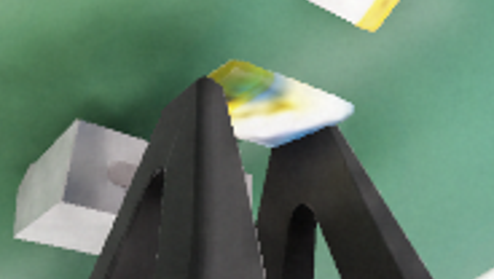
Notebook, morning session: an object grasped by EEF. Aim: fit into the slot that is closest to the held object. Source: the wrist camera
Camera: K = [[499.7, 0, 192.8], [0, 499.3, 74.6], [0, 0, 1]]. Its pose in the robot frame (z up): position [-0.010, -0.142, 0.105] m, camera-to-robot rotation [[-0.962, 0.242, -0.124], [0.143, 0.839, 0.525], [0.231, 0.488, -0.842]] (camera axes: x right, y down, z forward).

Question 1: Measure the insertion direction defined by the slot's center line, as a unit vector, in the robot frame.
[0.52, 0.67, -0.52]

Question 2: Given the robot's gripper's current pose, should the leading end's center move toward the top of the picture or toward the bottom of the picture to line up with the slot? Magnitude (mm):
3.8 mm down

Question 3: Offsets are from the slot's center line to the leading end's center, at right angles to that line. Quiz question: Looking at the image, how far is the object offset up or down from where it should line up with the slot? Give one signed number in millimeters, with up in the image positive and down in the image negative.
+3.8 mm

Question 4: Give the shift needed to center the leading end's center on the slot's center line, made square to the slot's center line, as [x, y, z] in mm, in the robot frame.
[2.7, 1.8, 5.0]

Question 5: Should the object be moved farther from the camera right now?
No

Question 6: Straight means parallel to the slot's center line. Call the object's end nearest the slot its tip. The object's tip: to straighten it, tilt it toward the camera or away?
Toward, by 5°.

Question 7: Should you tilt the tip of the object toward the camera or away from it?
toward
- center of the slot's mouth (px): (163, 185)
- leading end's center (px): (223, 126)
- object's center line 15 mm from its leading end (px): (271, 101)
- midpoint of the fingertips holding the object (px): (249, 110)
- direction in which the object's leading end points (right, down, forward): [-0.49, 0.37, 0.79]
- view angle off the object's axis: 37°
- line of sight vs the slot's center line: 33°
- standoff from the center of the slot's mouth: 20.5 mm
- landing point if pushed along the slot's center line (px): (169, 160)
